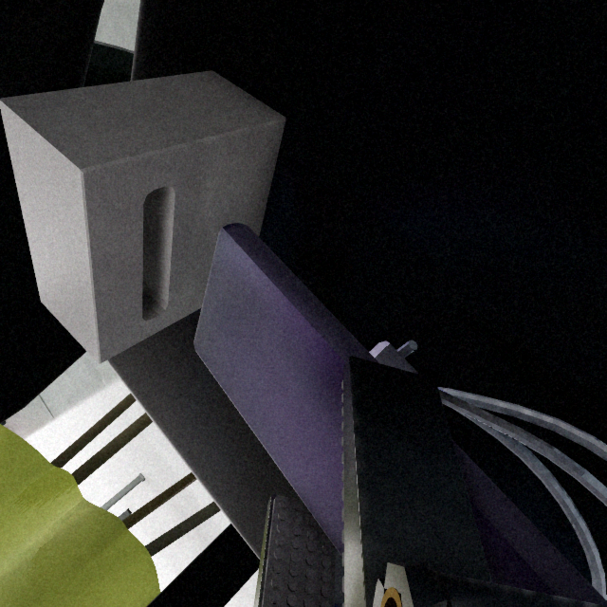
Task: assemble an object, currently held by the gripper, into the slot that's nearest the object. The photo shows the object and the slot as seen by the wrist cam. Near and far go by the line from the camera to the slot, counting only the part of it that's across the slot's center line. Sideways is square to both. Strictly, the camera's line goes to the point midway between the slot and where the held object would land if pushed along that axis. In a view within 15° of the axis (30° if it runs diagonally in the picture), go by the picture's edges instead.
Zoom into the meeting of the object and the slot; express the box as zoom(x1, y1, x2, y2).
zoom(80, 190, 430, 540)
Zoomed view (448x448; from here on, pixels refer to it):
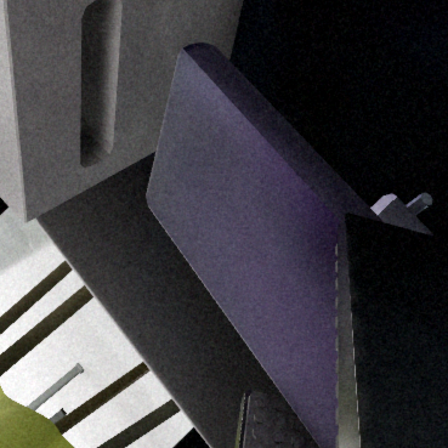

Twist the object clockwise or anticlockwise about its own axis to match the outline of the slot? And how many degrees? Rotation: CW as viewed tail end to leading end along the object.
anticlockwise, 5°

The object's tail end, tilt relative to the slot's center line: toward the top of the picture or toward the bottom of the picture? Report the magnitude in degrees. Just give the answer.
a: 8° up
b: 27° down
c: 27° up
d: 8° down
d

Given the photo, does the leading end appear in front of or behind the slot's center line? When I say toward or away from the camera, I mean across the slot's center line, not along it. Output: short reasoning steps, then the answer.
Leading end at (172,125), slot at (99,90)
Gap along the axis ≈ 20.2 mm
Pushed straight in, it lands at (128,87)
Its miss has a component of 18.6 px away from the viewer
Scale that way ≈ 1.98 px/mm
Offset = 18.6 / 1.98 = 9.4 mm
Answer: behind

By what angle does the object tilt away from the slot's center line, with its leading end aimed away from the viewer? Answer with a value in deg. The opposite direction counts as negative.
7

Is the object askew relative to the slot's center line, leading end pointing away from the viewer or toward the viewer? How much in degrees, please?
away, 7°
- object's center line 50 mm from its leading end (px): (272,248)
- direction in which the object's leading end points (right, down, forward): [-0.60, -0.65, 0.46]
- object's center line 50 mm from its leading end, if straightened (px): (296,233)
